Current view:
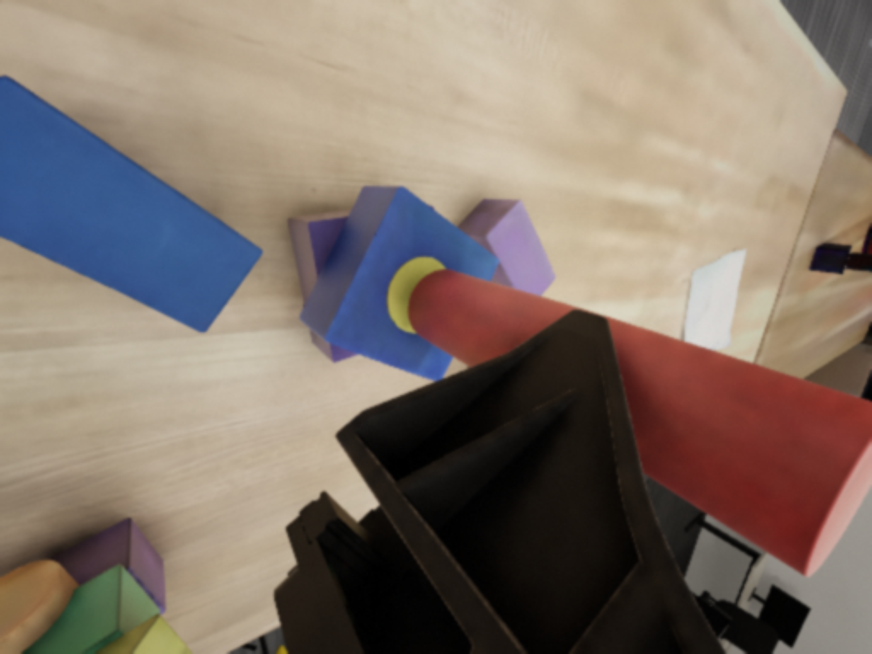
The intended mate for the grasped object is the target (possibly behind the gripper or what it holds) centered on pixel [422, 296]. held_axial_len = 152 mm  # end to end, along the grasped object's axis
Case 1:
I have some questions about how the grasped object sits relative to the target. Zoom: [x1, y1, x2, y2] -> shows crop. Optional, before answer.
[290, 80, 750, 540]
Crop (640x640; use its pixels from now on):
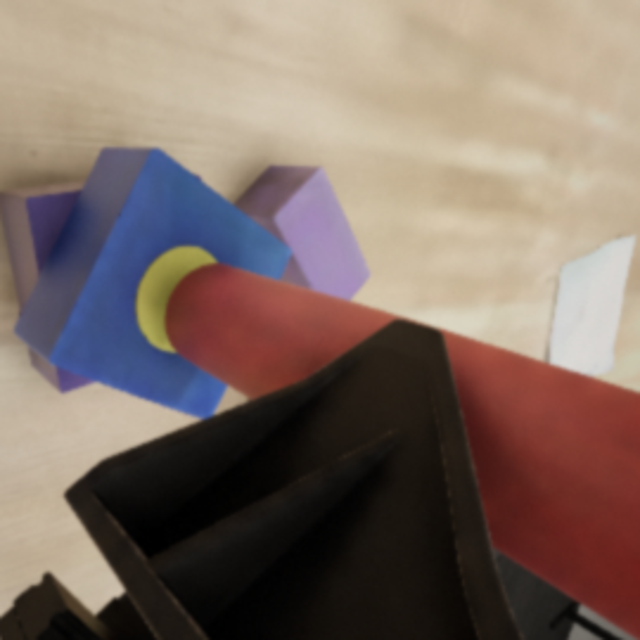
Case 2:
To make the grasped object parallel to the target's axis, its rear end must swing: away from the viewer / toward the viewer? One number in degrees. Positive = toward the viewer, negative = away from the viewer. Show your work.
Leading end at (210, 313)
50 mm back along its center line: (302, 356)
If it were straight, that would be at (310, 354)
The difference has a component of 6.0 px toward the viewer
At about 2.24 px/mm, that's 6.0 / 2.24 = 2.7 mm
Its rear end leans asin(2.7 / 50) = 3° that way, so its leading end points away from the viewer
Answer: -3
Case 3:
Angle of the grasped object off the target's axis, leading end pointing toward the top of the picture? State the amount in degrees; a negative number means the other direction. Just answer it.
2
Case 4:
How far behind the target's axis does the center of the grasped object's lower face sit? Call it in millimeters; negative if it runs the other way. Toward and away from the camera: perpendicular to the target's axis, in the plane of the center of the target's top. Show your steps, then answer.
Leading end at (210, 313), target at (184, 300)
Gap along the axis ≈ 3.1 mm
Pushed straight on, it lands at (205, 311)
Its miss has a component of 23.6 px away from the viewer
Scale that way ≈ 2.2 px/mm
Offset = 23.6 / 2.2 = 10.7 mm
Answer: 10.7
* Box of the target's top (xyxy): [136, 246, 226, 352]
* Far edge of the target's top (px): (222, 316)
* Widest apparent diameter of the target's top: 108 px
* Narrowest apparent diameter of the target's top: 87 px
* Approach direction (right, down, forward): [-0.57, -0.28, 0.77]
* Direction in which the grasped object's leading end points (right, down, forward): [-0.52, -0.29, 0.80]
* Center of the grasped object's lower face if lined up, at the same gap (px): (189, 302)
